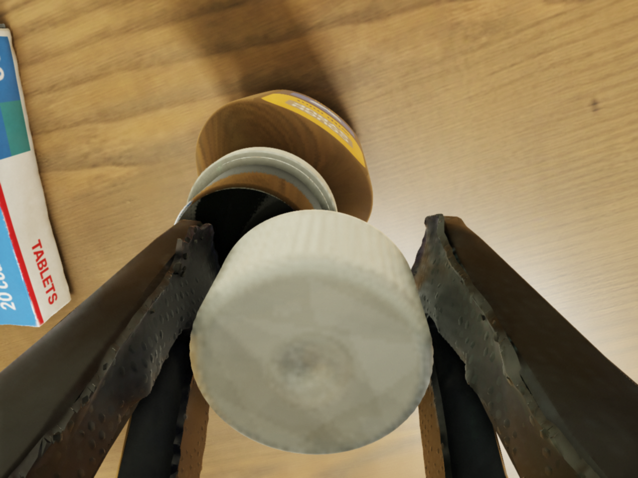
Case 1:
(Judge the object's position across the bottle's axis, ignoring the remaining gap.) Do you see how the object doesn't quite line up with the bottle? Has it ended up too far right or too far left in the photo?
It's ended up too far right.
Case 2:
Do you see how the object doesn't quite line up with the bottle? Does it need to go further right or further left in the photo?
It needs to go further left.
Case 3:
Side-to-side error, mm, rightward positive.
12.7 mm
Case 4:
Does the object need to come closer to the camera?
Yes.
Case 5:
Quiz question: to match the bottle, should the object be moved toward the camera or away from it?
Toward it
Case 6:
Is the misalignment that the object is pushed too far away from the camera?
Yes
